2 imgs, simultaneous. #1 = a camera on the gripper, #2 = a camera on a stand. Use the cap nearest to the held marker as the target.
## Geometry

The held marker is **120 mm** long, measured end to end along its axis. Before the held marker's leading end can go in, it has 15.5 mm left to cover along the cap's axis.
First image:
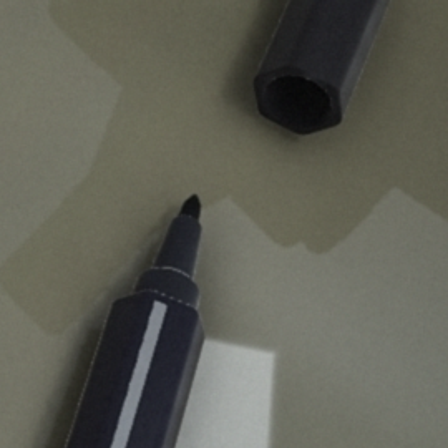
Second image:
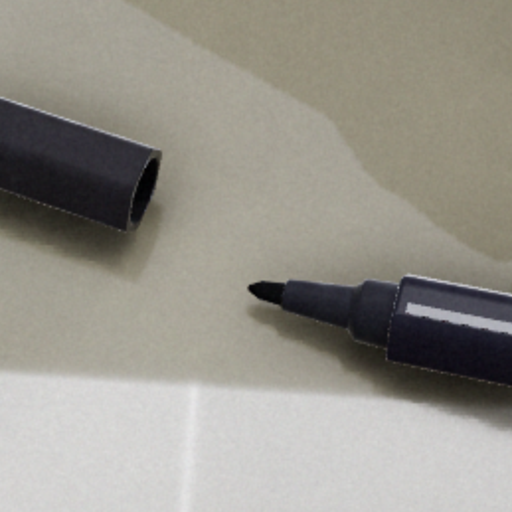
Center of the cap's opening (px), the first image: (296, 102)
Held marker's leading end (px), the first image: (195, 194)
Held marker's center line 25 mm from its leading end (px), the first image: (142, 375)
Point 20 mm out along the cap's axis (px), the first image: (239, 238)
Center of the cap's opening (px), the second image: (144, 190)
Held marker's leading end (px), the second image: (247, 287)
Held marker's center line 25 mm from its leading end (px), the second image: (460, 329)
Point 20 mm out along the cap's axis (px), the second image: (302, 243)
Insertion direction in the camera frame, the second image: [-0.93, -0.32, 0.18]
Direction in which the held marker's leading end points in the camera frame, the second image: [-0.96, -0.19, 0.22]
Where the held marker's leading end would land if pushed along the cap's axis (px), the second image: (125, 245)
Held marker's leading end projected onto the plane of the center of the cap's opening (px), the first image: (240, 93)

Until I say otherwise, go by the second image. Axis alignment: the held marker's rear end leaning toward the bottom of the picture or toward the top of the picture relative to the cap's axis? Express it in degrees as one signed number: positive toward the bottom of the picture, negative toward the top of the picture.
-7.6

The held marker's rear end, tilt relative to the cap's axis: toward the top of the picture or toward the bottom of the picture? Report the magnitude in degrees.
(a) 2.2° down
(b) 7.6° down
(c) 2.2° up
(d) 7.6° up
d

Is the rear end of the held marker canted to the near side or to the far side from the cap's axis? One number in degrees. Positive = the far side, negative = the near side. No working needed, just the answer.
-2.8

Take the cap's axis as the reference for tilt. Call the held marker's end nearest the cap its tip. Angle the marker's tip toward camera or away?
toward

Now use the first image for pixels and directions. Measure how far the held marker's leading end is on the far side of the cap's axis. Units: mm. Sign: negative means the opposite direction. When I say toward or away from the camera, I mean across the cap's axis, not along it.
+2.0
